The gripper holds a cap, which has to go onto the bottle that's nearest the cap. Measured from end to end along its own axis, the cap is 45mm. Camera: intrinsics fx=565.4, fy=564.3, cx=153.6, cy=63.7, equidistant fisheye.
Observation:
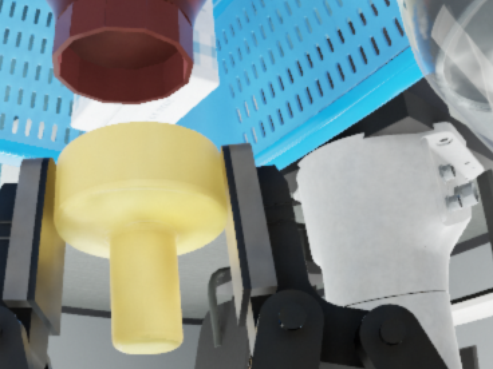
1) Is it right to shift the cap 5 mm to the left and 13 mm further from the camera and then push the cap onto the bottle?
No. That move goes the wrong way. Swing the cap's tail end 3 degrees to the left and 8 degrees further from the camera, pivoting on its leading end. Shift the cap 5 mm to the left and 13 mm nearer to the camera. Then slide it straight on.

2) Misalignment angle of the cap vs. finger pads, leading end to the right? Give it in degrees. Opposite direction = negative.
-1
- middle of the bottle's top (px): (122, 69)
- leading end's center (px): (139, 168)
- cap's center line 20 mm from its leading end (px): (142, 243)
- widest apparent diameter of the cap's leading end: 165 px
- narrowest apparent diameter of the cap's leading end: 86 px
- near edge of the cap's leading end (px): (141, 120)
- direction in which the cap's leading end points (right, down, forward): [-0.05, -0.74, 0.67]

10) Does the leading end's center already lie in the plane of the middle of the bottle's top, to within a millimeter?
no
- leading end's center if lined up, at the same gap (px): (119, 144)
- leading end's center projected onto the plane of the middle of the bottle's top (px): (140, 98)
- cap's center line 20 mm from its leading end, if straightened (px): (138, 247)
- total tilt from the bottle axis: 9 degrees
